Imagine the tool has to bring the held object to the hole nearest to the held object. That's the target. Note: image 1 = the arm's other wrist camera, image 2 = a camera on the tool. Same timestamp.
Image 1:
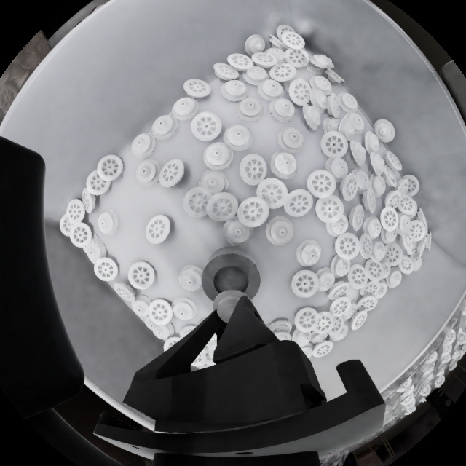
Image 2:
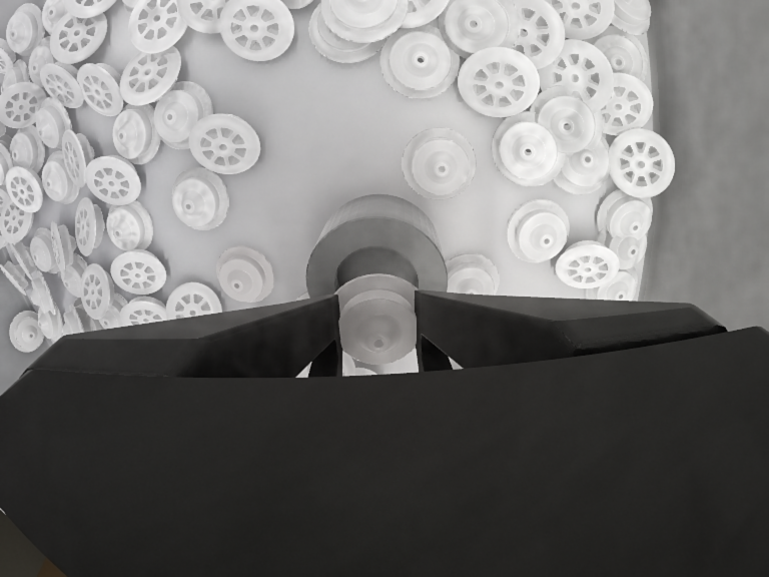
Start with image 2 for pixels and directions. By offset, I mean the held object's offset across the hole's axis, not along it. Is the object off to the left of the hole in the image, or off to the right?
It's off to the right.
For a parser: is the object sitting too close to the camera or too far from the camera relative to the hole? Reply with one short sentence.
It is too close to the camera.
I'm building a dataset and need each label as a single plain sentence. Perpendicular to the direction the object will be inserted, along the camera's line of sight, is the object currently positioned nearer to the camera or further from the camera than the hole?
It is positioned nearer to the camera.
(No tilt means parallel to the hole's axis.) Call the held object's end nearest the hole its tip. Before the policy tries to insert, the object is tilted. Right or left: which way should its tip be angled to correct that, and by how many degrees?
Right, 3 degrees
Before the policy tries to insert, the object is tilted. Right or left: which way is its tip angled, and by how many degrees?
Left, 3 degrees
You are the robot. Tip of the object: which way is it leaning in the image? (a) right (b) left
b
